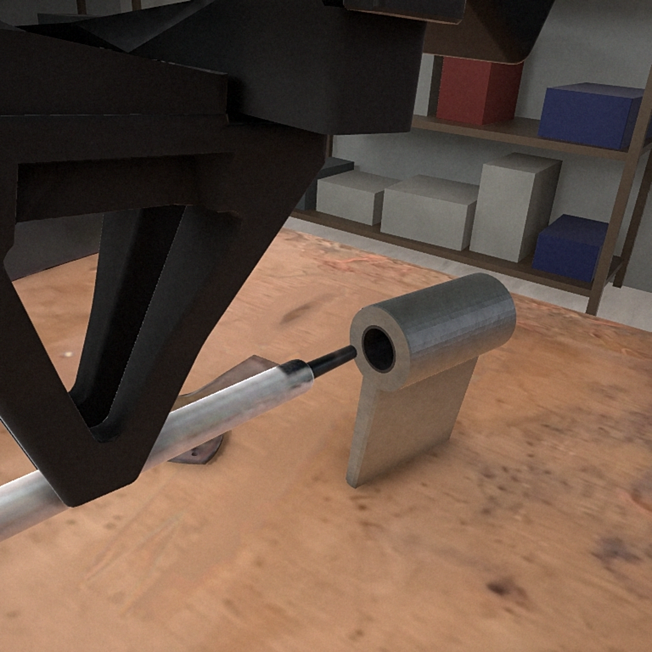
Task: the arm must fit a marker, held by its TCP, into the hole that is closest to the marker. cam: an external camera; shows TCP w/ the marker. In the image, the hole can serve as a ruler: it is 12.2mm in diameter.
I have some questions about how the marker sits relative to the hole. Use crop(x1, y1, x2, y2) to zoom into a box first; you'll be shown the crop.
crop(220, 240, 420, 440)
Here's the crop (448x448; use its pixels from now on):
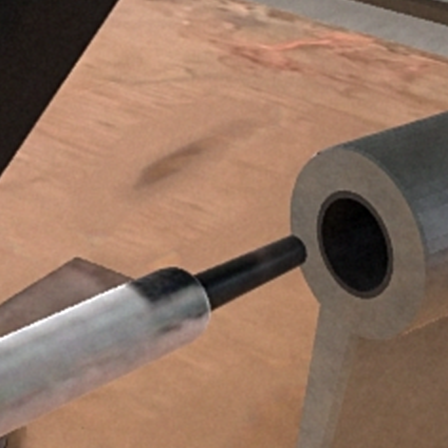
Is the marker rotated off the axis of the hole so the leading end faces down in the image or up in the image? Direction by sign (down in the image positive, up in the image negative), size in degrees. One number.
-4.0
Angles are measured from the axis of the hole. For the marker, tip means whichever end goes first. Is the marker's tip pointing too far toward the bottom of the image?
No
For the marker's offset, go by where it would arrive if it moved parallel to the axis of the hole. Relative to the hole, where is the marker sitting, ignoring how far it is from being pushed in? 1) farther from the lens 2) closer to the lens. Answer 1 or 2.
1
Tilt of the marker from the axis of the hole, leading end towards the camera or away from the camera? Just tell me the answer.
away
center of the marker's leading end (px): [298, 248]
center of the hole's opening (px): [354, 244]
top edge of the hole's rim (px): [337, 198]
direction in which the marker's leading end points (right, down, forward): [0.72, -0.30, 0.63]
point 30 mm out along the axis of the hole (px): [159, 316]
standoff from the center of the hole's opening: 7 mm
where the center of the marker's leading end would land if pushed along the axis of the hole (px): [338, 234]
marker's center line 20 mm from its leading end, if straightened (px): [167, 295]
